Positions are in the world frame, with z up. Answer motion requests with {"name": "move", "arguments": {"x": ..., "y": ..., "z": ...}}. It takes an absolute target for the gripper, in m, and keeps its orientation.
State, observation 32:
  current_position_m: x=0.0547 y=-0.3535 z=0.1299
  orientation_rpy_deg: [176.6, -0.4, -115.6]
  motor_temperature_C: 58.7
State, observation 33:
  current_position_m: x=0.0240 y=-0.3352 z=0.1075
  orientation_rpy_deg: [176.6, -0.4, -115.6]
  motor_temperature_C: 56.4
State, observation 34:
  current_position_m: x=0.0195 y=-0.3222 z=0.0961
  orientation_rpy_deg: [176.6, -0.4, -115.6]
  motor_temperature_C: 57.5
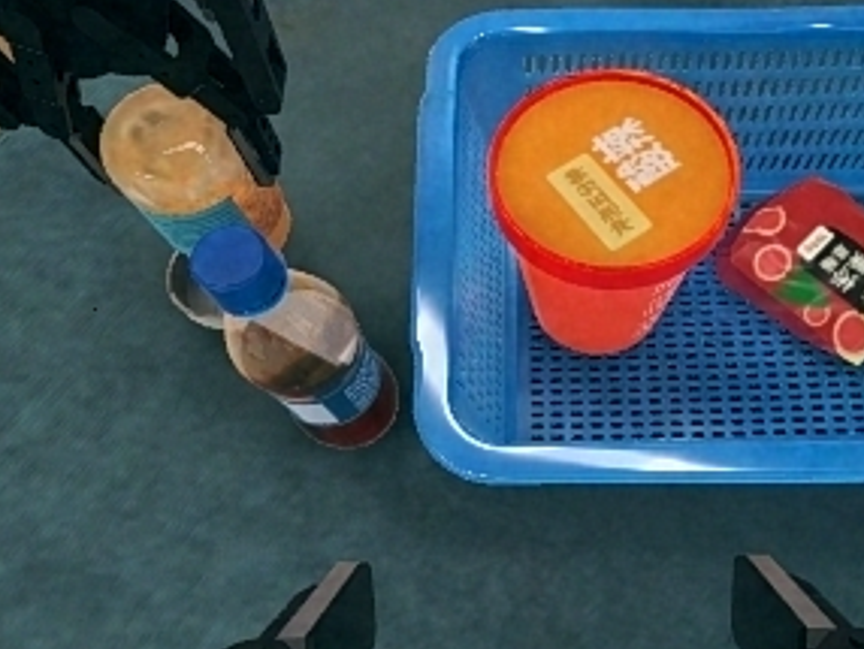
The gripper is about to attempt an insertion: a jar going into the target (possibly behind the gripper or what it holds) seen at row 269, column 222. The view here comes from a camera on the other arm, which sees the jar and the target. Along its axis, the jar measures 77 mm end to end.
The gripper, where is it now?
x=0.0195 y=-0.3222 z=0.0961
